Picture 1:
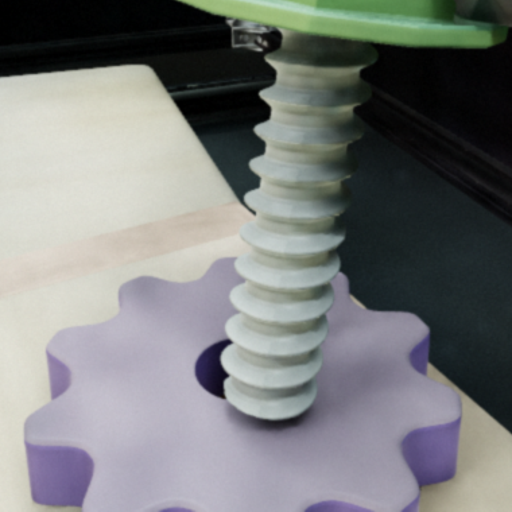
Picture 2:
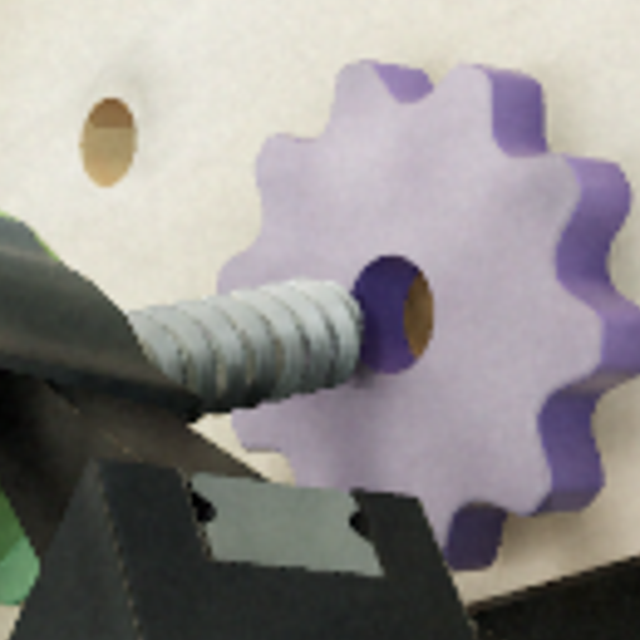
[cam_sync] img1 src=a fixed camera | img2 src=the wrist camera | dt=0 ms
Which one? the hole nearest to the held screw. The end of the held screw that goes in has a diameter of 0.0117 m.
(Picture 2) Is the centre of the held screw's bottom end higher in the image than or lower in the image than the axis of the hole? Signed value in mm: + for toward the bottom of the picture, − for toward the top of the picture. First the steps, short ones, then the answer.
Leading end at (328, 332), hole at (389, 314)
Gap along the axis ≈ 1.3 mm
Pushed straight in, it lands at (337, 332)
Its miss has a component of 19.2 px toward the bottom of the picture
Scale that way ≈ 9.79 px/mm
Offset = 19.2 / 9.79 = 2.0 mm
Answer: 2.0
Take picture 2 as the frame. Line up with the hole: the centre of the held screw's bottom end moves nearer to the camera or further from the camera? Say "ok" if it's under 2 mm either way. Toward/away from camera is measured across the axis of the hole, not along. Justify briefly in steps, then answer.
Picture 2: leading end at (328, 332), hole at (389, 314)
Picture 1: leading end at (268, 395), hole at (242, 366)
Let g be the gap along the axis, d the offset away from picture 2's camera, and s the offset downward in picture 2
s ≈ 2.0 mm
In picture 2 it looks 6.1 mm out along the axis: 0.68 g + 0.73 d - 0.01 s = 6.1
In picture 1 it looks -3.2 mm out along the axis: 0.78 g - 0.62 d + 0.09 s = -3.2
Solving: g = 1.3 mm, d = 7.1 mm
Answer: nearer
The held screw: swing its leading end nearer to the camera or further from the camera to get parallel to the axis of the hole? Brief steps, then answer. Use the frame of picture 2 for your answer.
If it were straight, the held screw would be seen about 45° from end-on
It's seen about 42° from end-on
Its tail end leans 45 - 42 = 3° nearer to the camera, so its leading end points further from the camera
Answer: nearer
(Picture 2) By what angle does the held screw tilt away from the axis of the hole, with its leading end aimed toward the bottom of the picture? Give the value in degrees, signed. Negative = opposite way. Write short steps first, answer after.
Leading end at (328, 332)
20 mm back along its center line: (191, 361)
If it were straight, that would be at (182, 328)
The difference has a component of 33.3 px toward the bottom of the picture
At about 10.43 px/mm, that's 33.3 / 10.43 = 3.2 mm
Its tail end leans asin(3.2 / 20) = 9° that way, so its leading end points toward the top of the picture
Answer: -9
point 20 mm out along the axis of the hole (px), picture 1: (240, 225)
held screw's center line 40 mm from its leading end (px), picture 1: (322, 64)
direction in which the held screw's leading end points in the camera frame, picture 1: [-0.13, 0.96, 0.23]
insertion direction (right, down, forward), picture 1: [0.02, 0.95, 0.31]
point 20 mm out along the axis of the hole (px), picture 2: (243, 309)
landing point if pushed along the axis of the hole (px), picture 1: (268, 404)
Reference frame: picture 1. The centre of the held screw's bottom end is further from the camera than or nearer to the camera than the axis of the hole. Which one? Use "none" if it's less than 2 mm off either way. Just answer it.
nearer
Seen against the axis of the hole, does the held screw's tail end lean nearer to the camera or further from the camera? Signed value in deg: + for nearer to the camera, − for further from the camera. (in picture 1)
-5
